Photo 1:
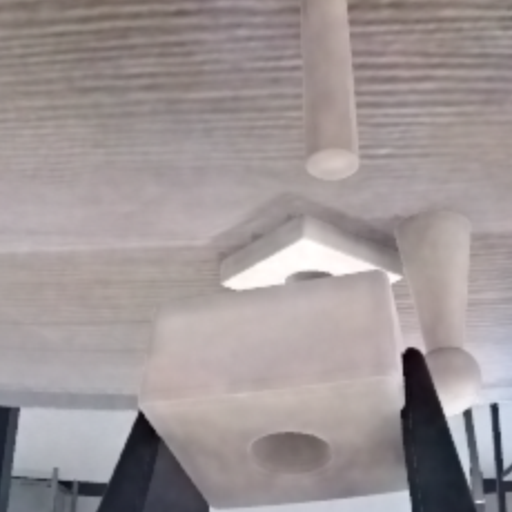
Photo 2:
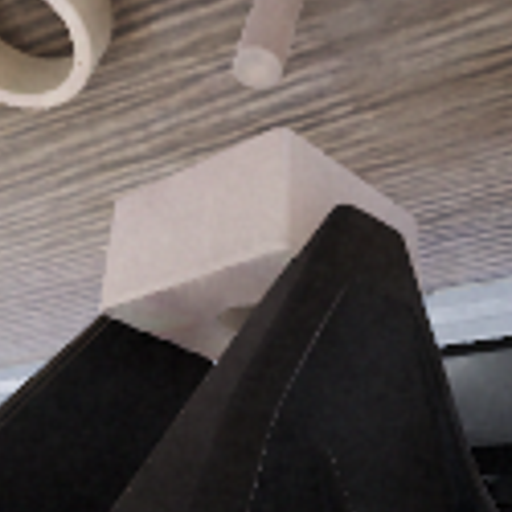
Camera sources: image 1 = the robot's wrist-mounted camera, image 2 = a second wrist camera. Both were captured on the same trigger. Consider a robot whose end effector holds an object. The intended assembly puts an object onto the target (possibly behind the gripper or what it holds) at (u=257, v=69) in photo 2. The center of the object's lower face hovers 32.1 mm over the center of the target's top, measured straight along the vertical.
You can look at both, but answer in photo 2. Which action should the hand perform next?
Swing the object's rear end 11° to the left and 14° toward the viewer, pivoting on its leading end. Move the object 6.8 mm to the left and 1.8 mm away from the viewer. Then slide it straight on.
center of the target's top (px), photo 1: (332, 166)
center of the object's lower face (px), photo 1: (292, 354)
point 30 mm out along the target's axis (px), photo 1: (338, 345)
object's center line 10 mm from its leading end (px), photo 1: (291, 416)
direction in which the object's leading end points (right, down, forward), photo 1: [0.07, -0.64, 0.76]
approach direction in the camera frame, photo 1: [0.03, -0.84, 0.54]
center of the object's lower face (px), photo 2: (264, 210)
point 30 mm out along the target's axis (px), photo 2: (217, 194)
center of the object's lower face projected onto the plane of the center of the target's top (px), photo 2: (298, 71)
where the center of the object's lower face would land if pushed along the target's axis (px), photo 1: (291, 157)
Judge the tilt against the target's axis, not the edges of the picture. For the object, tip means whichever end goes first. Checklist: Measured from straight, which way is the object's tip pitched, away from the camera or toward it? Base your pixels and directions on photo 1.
The tip is pitched 18° away from the camera.
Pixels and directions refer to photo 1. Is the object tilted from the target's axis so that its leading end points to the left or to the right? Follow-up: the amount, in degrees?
0°
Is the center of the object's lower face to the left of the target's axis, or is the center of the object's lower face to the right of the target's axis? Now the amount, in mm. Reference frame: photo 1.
left, 6.3 mm
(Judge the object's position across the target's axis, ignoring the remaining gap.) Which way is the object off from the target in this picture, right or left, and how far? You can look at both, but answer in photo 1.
Left, 6.3 mm
